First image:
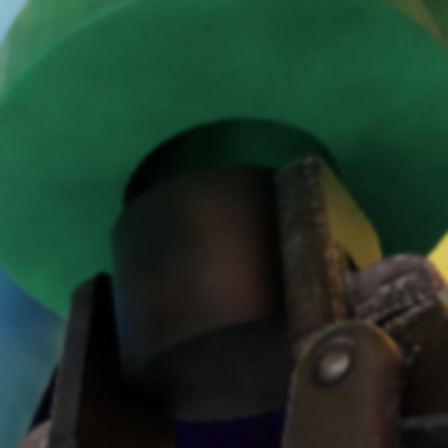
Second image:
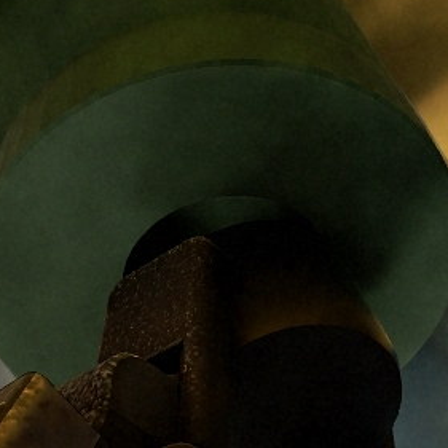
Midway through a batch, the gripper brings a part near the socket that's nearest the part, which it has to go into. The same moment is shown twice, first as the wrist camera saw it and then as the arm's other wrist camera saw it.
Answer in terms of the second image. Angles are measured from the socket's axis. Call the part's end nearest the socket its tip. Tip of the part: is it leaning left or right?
Left.
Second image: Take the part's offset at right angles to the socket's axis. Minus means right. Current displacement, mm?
-3.3 mm
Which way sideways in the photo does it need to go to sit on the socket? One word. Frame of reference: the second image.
left
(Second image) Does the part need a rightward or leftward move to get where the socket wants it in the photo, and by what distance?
Leftward, 3.3 mm
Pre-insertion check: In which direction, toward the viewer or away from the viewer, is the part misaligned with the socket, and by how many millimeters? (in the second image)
Away from the viewer, 3.6 mm
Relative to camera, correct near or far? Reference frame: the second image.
Near
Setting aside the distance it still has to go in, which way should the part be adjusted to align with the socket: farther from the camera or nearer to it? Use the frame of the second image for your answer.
Nearer
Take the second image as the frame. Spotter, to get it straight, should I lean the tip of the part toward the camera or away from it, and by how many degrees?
Toward the camera, 4°
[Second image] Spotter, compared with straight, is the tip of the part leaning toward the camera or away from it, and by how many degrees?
Away from the camera, 4°
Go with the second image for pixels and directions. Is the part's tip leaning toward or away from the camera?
It's leaning away from the camera.
